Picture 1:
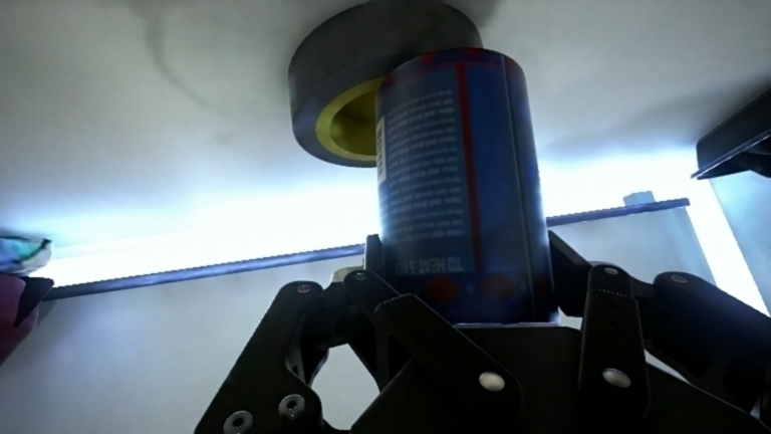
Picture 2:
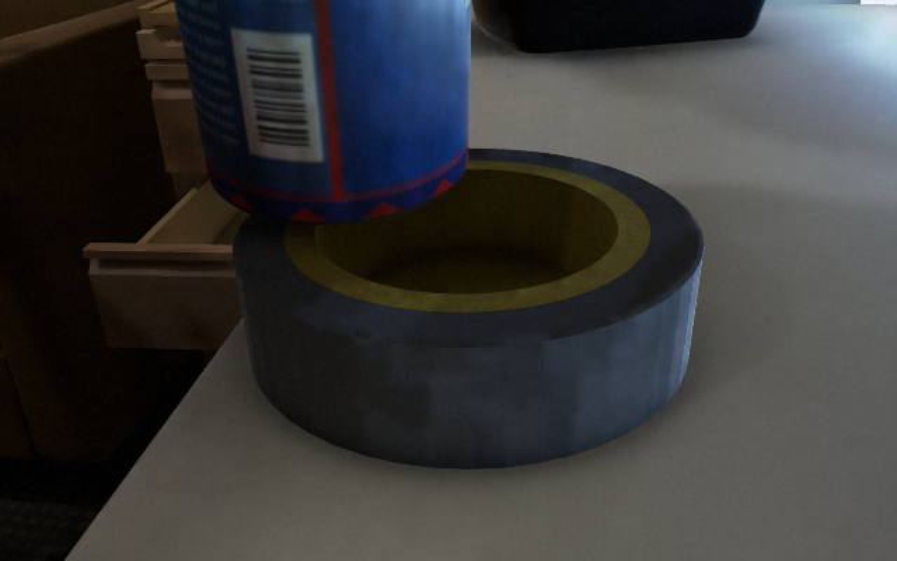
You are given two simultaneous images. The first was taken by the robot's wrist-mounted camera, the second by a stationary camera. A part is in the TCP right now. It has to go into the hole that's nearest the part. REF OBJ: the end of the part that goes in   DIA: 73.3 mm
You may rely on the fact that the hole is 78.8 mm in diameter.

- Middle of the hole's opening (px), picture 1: (394, 125)
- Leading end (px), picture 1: (448, 97)
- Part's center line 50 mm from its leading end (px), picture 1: (455, 192)
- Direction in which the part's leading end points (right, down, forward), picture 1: [-0.03, -0.97, 0.24]
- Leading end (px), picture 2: (340, 160)
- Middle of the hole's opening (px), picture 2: (465, 221)
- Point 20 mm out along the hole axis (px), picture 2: (464, 148)
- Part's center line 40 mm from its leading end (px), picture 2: (328, 20)
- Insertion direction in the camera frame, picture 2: [0.03, 0.88, 0.47]
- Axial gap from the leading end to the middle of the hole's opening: 8.8 mm
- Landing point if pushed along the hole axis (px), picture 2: (342, 189)
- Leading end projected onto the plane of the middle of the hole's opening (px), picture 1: (444, 82)

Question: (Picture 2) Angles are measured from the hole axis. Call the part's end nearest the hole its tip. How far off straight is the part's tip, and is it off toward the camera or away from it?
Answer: 8°, away from the camera

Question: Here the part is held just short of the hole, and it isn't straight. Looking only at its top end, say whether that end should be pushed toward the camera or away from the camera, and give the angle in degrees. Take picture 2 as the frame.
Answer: Away from the camera, 8°

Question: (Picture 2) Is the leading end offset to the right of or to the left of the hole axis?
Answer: Left

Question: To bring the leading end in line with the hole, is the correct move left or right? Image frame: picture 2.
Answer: Right

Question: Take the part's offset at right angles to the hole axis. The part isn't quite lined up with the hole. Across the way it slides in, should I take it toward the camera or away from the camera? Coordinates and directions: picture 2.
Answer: toward

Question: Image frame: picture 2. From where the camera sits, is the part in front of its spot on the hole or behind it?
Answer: behind
